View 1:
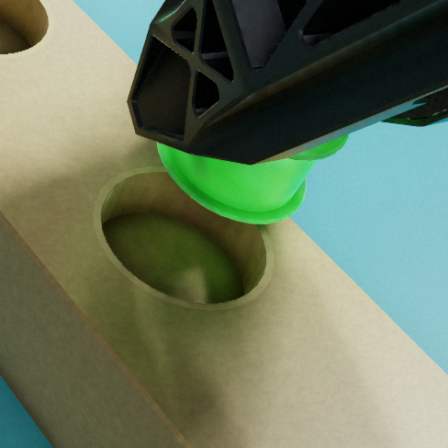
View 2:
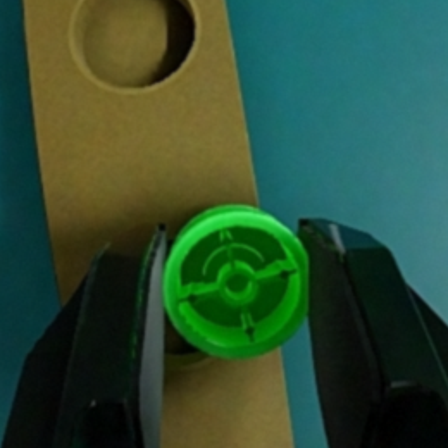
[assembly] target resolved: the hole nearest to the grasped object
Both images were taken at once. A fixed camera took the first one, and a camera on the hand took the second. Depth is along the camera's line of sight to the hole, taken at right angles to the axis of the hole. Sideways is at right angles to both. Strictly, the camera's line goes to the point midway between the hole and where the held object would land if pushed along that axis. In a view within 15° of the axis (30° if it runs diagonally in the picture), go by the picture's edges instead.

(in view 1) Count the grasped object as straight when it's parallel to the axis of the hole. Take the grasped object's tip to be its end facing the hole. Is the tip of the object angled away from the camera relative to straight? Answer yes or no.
yes

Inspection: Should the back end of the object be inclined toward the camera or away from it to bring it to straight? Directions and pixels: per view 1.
The back end should be inclined 2° away from the camera.

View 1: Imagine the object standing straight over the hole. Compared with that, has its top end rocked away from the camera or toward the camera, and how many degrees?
Toward the camera, 2 degrees.

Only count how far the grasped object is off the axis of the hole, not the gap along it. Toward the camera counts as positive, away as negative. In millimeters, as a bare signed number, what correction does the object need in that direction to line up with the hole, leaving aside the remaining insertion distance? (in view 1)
14.5

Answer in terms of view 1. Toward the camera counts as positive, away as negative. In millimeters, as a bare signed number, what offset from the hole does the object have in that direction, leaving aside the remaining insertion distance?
-14.5

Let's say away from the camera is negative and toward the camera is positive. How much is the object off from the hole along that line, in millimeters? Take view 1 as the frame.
-14.5 mm

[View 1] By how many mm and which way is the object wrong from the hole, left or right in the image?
1.5 mm right

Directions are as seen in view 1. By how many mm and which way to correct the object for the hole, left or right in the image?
1.5 mm left

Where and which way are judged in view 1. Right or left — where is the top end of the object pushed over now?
It is pushed over to the right.

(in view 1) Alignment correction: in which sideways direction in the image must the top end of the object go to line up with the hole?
Left
